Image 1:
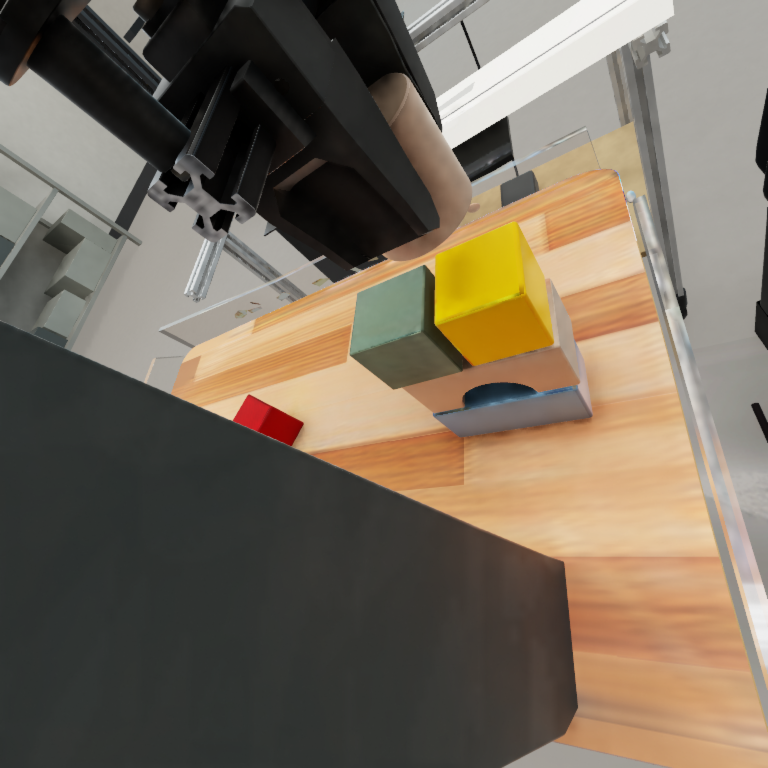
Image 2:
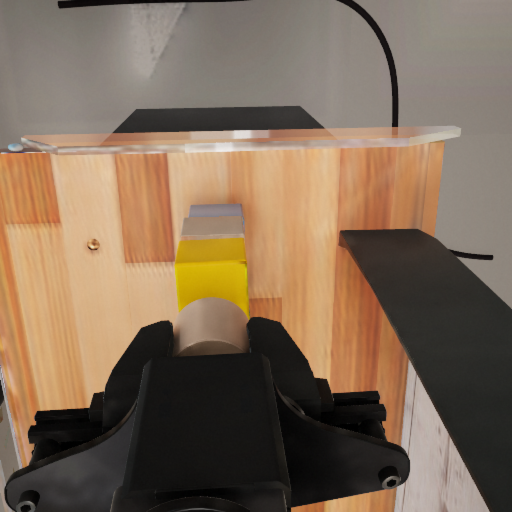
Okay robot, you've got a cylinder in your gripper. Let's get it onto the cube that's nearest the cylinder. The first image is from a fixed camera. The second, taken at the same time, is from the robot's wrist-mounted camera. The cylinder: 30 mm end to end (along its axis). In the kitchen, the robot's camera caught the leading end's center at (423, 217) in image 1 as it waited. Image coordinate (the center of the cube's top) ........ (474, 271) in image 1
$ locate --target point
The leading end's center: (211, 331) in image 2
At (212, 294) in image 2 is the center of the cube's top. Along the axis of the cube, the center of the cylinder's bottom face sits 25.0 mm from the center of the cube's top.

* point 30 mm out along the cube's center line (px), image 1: (424, 199)
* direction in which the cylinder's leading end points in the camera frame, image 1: [0.58, 0.42, 0.70]
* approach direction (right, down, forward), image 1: [0.57, 0.43, 0.70]
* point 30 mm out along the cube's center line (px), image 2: (212, 330)
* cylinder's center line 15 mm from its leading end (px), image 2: (211, 353)
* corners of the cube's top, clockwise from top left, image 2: (173, 264), (247, 260), (250, 322), (179, 327)
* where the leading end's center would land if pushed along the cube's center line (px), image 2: (212, 301)
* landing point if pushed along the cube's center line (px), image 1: (464, 274)
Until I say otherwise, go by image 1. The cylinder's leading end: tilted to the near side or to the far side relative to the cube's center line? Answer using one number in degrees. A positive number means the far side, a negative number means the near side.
0
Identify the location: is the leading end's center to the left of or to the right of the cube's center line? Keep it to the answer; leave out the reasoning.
left
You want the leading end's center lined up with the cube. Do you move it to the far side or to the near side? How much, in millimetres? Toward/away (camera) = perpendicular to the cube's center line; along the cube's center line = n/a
near side, 2 mm
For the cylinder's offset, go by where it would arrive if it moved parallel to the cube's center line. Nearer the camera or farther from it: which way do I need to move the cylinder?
Nearer the camera.
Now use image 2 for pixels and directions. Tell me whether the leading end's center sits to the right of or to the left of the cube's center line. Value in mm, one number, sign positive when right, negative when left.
0
